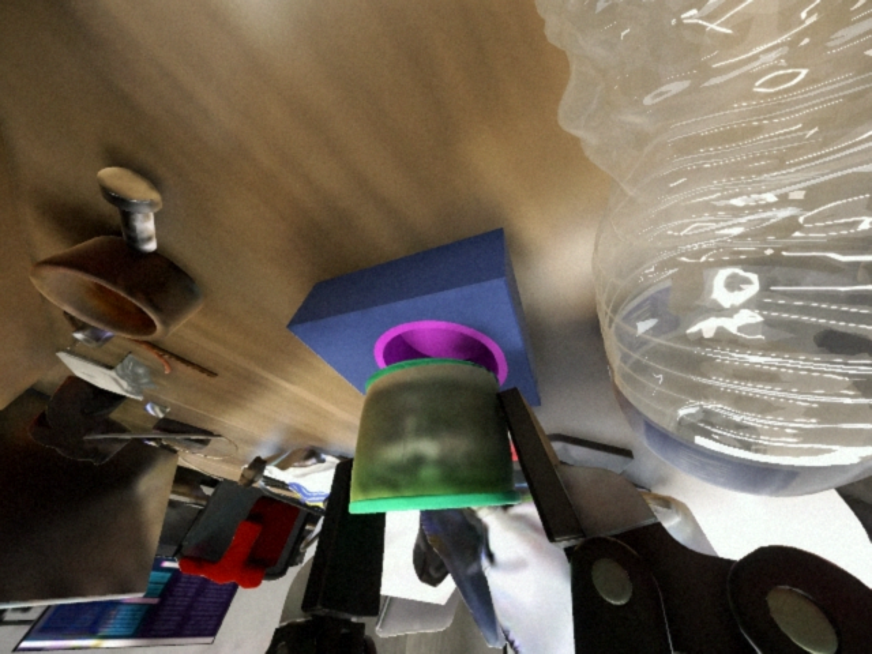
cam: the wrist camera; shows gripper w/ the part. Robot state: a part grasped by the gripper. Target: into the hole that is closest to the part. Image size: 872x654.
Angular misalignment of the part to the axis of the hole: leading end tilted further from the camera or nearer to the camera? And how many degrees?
4.8 deg nearer

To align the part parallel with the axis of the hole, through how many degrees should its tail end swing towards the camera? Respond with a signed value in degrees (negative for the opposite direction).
+4.8

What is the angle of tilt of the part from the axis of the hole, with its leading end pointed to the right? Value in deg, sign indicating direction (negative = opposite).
-10.5

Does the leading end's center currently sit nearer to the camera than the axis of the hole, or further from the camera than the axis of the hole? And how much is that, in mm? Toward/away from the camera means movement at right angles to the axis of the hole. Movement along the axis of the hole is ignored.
9.1 mm nearer

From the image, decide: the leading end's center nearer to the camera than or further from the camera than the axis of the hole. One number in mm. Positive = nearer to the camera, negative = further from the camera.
+9.1

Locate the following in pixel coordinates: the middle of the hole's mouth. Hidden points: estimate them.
x=440, y=367

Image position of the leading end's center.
x=433, y=390

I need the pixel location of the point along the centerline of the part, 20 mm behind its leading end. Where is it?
x=435, y=448

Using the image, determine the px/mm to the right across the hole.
2.3

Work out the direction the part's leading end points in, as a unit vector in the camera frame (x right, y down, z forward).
[-0.04, -0.81, 0.59]

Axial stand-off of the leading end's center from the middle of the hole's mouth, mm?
16.0 mm

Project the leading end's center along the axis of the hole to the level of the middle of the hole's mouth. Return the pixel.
x=439, y=355

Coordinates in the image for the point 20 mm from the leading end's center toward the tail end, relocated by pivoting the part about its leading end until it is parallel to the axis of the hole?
x=424, y=446

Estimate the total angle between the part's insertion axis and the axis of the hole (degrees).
11.5
